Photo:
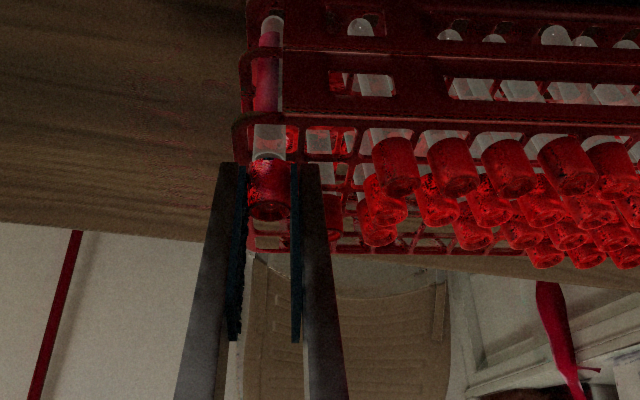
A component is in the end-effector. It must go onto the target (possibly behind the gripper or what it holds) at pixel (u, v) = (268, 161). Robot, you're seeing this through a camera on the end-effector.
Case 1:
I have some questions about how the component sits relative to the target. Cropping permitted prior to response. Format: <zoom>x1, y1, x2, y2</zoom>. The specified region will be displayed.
<zoom>210, 120, 340, 250</zoom>
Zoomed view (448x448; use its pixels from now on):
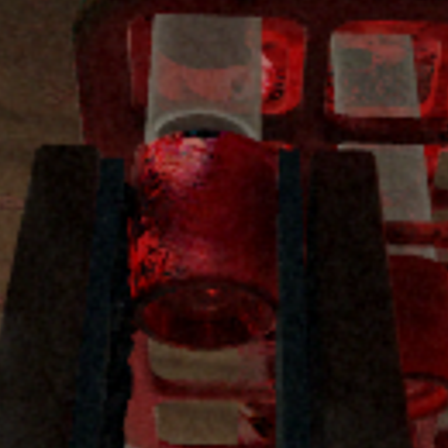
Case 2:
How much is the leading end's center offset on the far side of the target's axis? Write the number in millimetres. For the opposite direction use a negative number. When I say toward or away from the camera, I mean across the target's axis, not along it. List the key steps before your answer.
Leading end at (207, 170), target at (202, 143)
Gap along the axis ≈ 4.9 mm
Pushed straight on, it lands at (209, 130)
Its miss has a component of 13.3 px toward the camera
Scale that way ≈ 6.06 px/mm
Offset = 13.3 / 6.06 = 2.2 mm
Answer: -2.2
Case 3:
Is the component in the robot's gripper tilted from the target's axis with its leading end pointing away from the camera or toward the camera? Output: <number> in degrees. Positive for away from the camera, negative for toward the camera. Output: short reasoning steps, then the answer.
If it were straight, the component would be seen about 54° from end-on
It's seen about 56° from end-on
Its tail end leans 56 - 54 = 2° away from the camera, so its leading end points toward the camera
Answer: -2
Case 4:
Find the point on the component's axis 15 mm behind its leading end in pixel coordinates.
(204, 305)
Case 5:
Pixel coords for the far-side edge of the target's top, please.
(201, 176)
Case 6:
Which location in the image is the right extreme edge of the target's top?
(260, 146)
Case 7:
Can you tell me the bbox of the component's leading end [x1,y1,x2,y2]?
[132, 127, 282, 210]
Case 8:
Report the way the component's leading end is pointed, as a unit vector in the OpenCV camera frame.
[-0.04, -0.86, 0.51]
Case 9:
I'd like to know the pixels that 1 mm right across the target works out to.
10.1
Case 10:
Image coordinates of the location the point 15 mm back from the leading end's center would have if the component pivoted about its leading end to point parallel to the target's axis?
(202, 303)
